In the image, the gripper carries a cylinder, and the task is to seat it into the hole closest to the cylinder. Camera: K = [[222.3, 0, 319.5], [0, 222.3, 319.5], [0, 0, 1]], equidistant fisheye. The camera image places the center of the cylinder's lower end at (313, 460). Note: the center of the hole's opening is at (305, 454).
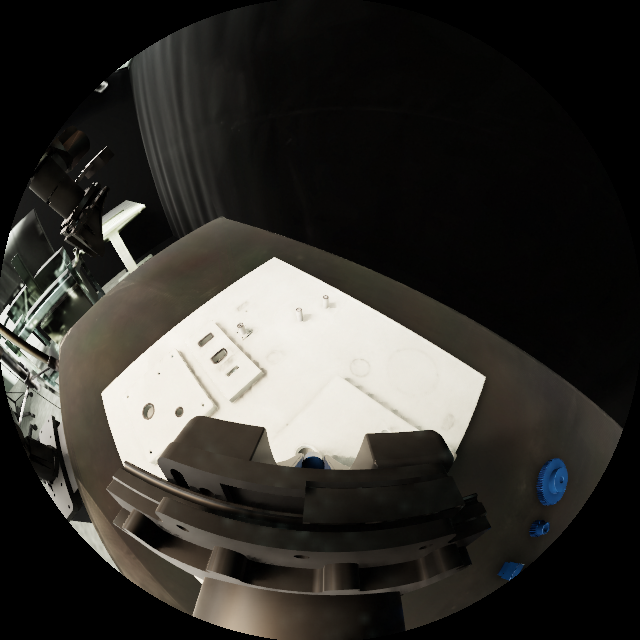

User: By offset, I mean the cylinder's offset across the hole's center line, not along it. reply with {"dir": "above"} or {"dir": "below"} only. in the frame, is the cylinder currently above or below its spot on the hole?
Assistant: {"dir": "below"}
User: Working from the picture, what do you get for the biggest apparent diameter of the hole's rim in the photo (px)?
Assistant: 20 px
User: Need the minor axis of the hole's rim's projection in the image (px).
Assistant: 18 px
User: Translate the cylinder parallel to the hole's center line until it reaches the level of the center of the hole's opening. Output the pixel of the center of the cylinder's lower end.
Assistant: (313, 460)
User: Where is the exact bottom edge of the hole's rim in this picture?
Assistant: (305, 463)
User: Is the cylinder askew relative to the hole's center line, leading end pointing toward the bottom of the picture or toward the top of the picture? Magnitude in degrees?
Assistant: Up, 10.4°
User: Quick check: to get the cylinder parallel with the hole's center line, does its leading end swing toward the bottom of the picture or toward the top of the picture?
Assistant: Down
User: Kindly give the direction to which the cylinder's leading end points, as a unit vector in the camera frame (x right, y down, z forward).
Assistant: [-0.03, 0.50, 0.87]
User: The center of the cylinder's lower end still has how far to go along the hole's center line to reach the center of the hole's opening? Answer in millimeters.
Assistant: Unclear when looking along the axis: probably 0 to 11 mm. A look from the side would settle it.
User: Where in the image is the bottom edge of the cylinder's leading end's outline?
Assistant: (312, 468)
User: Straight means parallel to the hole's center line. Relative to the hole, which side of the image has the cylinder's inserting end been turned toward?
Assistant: Left
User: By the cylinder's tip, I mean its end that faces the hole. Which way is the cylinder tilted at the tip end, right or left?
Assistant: Left
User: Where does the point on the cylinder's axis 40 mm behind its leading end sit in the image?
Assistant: (313, 466)
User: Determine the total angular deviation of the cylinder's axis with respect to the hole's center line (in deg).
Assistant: 11.1°
